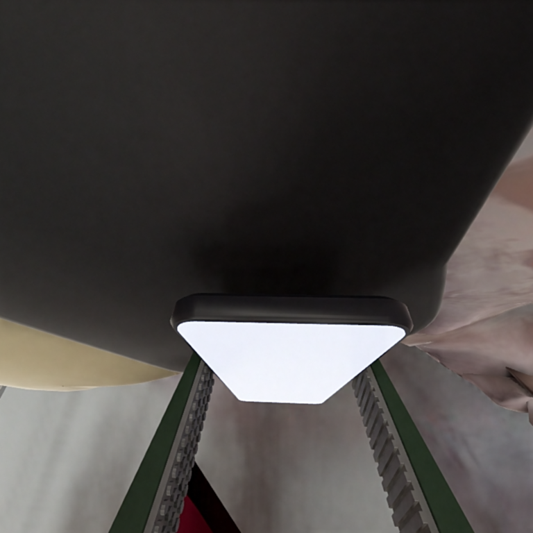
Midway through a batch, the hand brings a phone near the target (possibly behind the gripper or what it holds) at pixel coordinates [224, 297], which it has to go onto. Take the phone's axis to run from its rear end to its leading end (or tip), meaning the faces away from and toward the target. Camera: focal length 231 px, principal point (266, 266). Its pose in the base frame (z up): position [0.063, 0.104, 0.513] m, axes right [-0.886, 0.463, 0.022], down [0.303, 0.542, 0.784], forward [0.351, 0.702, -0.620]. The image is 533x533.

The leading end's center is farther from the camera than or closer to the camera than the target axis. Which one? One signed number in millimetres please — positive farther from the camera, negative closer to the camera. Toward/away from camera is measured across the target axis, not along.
11.9

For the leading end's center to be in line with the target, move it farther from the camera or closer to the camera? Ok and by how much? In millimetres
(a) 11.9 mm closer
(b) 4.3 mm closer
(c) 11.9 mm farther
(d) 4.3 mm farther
a

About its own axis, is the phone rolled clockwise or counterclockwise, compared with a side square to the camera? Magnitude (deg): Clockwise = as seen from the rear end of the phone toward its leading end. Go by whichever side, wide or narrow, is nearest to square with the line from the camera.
clockwise, 1.4 degrees

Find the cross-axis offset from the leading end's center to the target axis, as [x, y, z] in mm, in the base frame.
[23.7, -28.0, 0.0]

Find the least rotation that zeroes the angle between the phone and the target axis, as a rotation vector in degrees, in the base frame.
[0, -4, 0]

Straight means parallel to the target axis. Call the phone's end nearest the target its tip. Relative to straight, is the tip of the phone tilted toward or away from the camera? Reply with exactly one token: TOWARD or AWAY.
TOWARD

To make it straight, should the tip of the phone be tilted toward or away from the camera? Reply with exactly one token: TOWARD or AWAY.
AWAY

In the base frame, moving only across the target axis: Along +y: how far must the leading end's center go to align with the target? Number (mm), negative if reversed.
-28.0

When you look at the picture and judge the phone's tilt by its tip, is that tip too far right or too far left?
The tip is too far right.

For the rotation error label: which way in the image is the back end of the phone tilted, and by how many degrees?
Left, 3.3°

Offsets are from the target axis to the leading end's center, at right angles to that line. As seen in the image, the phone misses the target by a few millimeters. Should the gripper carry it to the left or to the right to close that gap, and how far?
To the left, 34.7 mm
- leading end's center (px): (282, 365)
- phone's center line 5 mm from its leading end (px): (282, 375)
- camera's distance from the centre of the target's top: 14.5 cm
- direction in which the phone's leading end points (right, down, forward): [0.04, -0.80, 0.60]
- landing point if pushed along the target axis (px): (278, 307)
